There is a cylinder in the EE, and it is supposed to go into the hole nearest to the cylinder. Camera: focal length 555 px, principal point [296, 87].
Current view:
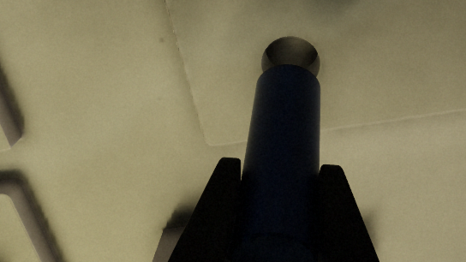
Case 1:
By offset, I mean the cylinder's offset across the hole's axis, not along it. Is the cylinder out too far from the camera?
No

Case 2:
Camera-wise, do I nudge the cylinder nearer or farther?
farther

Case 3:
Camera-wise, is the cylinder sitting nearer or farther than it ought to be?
nearer

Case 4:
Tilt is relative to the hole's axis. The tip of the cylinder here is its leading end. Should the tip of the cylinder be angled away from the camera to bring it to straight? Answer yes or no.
yes
